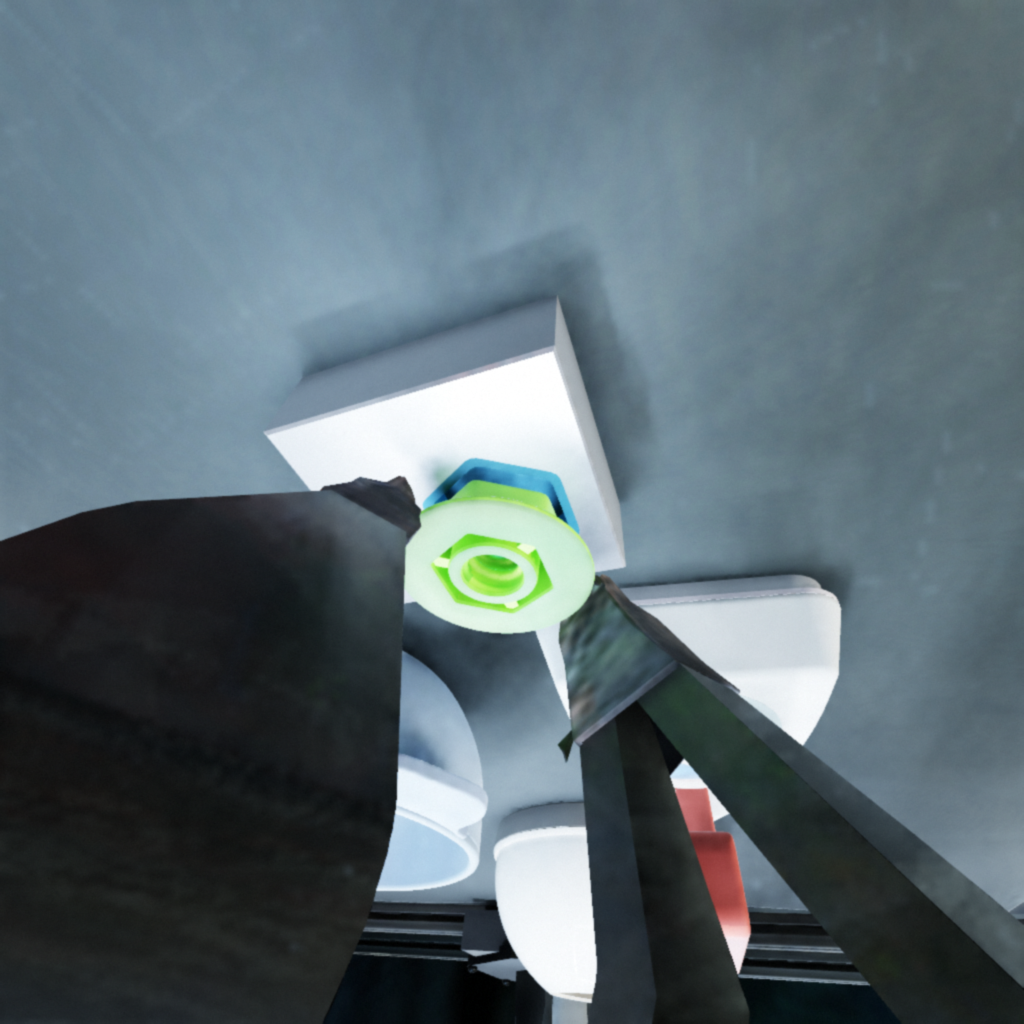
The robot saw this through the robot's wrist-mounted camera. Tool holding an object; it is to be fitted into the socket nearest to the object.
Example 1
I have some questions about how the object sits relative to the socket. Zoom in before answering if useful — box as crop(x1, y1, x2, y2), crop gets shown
crop(400, 430, 630, 660)
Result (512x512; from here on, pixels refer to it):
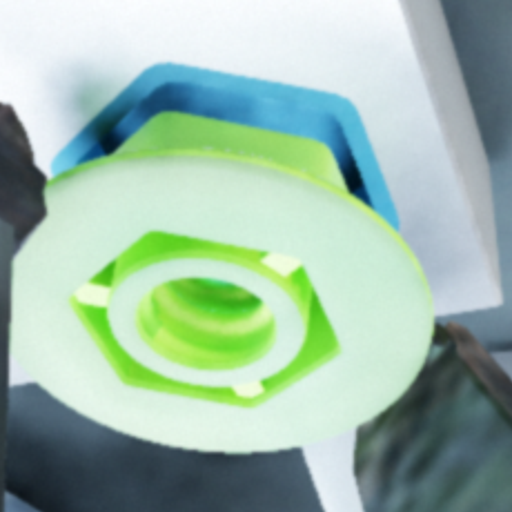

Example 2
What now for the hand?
It's lined up and straight, so guide it straight in.

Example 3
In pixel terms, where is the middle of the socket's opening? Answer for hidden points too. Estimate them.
(226, 198)

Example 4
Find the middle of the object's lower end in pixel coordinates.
(222, 222)

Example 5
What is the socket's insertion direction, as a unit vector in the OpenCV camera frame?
[0.08, -0.69, 0.72]

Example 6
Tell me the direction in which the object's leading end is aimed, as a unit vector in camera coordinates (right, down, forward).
[0.10, -0.68, 0.73]

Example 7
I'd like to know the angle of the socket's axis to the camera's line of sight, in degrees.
45°

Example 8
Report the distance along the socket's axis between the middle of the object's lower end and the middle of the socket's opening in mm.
2.9 mm

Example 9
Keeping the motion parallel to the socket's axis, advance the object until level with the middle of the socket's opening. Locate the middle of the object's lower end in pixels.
(225, 200)

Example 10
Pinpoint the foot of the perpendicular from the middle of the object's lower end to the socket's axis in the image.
(223, 220)

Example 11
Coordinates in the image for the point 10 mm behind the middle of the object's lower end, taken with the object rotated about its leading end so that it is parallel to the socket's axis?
(210, 309)

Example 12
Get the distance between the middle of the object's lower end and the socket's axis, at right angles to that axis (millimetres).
0.3 mm
